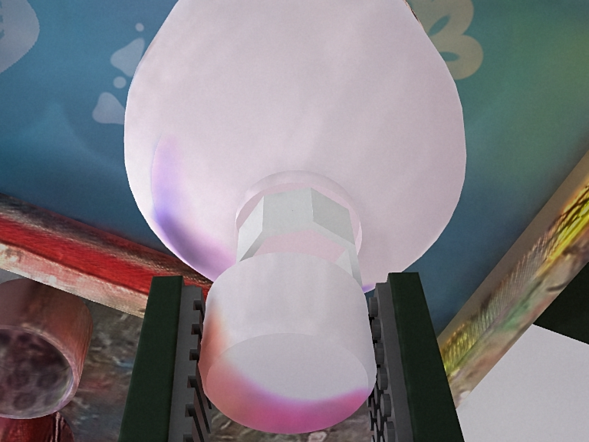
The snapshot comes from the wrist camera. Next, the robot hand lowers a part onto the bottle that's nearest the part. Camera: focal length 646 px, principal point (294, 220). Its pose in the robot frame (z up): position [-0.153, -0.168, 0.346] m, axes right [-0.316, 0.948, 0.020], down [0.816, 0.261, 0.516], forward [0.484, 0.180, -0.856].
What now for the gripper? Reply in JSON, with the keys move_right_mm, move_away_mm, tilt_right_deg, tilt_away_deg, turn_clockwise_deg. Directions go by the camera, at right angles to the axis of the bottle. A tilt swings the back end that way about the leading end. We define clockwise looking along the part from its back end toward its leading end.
{"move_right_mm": 2.5, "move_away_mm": -3.7, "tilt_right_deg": 0, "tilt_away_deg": -6, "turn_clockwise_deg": 0}
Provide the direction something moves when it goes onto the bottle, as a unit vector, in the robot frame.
[0.00, 0.00, -1.00]
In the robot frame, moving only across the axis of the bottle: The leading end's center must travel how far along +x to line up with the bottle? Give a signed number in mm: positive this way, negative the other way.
-4.3
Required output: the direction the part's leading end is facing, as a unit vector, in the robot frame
[-0.09, -0.04, -0.99]
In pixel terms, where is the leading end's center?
(286, 311)
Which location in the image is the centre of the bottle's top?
(300, 276)
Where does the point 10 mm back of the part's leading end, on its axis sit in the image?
(288, 356)
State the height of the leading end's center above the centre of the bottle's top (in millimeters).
5.2
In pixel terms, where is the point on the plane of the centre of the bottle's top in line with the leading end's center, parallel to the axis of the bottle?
(286, 293)
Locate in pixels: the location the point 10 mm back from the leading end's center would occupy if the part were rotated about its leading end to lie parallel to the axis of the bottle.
(287, 352)
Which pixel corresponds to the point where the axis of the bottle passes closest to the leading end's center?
(301, 294)
